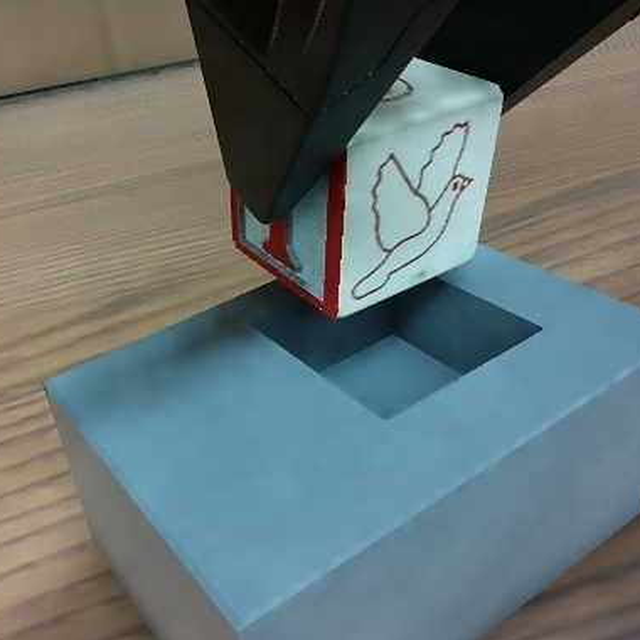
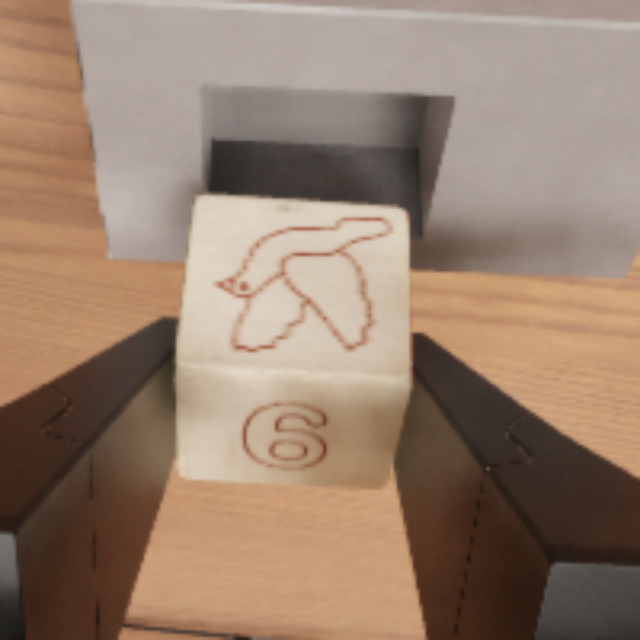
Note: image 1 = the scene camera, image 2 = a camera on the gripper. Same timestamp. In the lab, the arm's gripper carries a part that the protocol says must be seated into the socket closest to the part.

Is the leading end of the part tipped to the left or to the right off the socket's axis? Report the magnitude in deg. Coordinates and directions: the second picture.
1° right
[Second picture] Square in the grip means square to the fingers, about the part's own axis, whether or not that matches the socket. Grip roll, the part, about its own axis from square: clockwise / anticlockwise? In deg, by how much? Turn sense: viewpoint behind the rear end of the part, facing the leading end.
1° clockwise
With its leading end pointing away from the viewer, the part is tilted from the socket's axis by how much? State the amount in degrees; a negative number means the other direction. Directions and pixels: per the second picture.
5
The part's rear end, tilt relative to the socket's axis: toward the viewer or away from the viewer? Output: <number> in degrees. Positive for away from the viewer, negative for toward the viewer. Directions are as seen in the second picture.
-5
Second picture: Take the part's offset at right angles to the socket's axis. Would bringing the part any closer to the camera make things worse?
No
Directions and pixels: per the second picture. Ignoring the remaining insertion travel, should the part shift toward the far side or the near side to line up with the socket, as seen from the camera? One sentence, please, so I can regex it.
It should shift toward the near side.
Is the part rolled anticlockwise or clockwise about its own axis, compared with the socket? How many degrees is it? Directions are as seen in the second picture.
0°
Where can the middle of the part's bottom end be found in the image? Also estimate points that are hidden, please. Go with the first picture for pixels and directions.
(349, 254)
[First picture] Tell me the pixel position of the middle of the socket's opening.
(390, 326)
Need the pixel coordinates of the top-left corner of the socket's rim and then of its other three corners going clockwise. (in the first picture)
(249, 324), (394, 257), (545, 328), (385, 421)
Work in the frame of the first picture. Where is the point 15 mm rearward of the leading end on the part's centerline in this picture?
(354, 174)
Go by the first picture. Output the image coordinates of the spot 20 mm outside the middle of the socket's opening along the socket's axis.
(391, 216)
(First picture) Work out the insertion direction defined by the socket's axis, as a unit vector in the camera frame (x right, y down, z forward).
[0.12, 0.82, 0.55]
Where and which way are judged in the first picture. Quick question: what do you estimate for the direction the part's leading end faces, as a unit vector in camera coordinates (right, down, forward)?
[0.05, 0.80, 0.60]
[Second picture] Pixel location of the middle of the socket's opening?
(321, 168)
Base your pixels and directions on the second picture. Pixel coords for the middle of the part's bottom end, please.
(295, 261)
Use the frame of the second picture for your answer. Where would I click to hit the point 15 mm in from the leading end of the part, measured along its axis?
(291, 344)
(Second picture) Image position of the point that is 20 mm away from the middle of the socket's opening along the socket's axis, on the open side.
(320, 286)
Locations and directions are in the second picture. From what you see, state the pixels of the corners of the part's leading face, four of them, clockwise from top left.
(193, 188), (409, 203), (384, 324), (195, 312)
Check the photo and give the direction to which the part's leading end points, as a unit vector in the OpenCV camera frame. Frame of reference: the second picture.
[0.02, -0.79, 0.61]
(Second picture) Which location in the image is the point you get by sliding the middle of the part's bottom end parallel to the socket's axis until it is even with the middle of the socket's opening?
(296, 220)
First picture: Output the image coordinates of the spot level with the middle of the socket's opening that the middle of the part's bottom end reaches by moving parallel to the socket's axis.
(350, 290)
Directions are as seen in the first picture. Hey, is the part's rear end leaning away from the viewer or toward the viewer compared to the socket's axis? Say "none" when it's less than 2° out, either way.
Toward
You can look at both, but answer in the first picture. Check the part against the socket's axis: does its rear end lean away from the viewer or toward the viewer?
Toward
